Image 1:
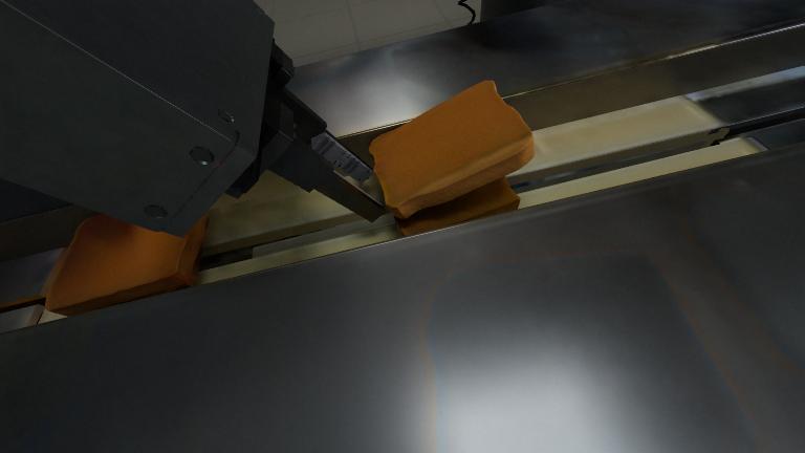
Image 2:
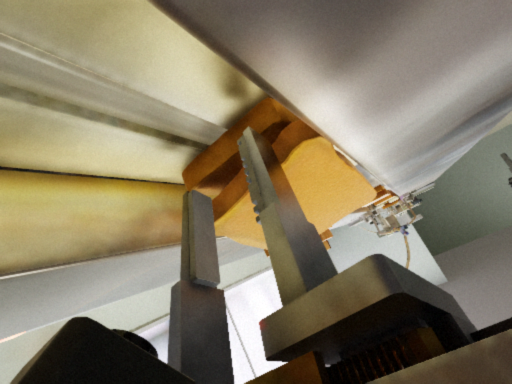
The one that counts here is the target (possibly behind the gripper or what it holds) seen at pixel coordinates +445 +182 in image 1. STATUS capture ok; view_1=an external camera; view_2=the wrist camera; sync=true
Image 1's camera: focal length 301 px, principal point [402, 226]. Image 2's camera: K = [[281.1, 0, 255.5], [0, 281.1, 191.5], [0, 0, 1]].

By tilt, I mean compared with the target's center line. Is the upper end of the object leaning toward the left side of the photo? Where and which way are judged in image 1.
Yes

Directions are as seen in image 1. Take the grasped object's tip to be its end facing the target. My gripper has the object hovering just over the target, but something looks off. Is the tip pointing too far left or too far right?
Too far right.

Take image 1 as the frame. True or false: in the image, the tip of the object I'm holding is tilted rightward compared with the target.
True

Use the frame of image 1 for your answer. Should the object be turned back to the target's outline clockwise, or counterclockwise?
counterclockwise

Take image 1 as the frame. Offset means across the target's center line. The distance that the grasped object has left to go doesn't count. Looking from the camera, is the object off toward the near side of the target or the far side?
Far side
